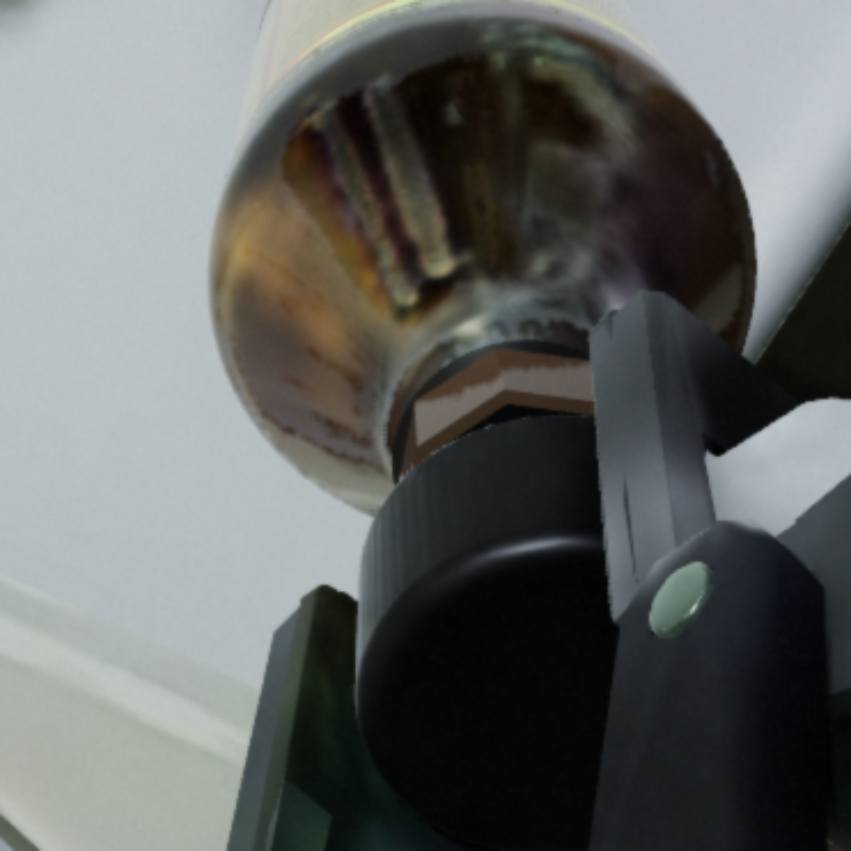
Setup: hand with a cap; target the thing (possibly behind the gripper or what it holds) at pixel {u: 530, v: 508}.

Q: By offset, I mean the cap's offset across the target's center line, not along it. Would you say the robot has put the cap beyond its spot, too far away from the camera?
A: No

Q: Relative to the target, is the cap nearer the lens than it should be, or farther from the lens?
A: Nearer

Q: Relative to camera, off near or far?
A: Near

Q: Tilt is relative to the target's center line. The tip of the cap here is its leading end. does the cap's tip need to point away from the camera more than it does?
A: yes

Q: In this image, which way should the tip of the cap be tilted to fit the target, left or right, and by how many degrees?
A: Left, 4 degrees
